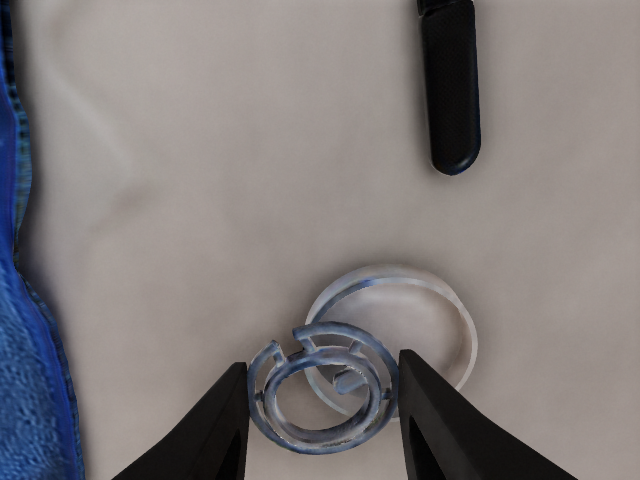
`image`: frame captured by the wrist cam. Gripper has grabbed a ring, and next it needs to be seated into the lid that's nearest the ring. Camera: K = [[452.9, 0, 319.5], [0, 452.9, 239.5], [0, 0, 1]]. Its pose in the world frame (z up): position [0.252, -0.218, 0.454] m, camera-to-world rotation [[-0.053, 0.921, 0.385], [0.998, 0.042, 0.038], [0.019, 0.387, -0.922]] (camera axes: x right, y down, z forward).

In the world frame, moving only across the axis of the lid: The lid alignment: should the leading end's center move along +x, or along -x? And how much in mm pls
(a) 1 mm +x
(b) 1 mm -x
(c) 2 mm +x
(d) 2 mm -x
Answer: d
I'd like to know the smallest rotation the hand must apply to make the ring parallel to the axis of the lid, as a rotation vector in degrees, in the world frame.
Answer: [0, 1, 0]
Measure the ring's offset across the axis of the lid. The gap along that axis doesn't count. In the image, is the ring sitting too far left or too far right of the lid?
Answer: Left
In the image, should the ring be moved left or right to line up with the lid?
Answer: Right
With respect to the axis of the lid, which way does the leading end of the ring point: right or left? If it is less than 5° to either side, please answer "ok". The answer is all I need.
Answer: ok
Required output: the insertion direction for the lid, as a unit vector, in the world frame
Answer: [0.00, 0.00, -1.00]
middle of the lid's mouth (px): (389, 355)
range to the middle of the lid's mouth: 12.8 cm
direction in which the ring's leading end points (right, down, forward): [-0.01, -0.38, 0.93]
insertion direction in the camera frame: [-0.02, -0.39, 0.92]
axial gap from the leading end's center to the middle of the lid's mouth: 11 mm
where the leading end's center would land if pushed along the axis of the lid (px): (319, 359)
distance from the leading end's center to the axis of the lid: 19 mm
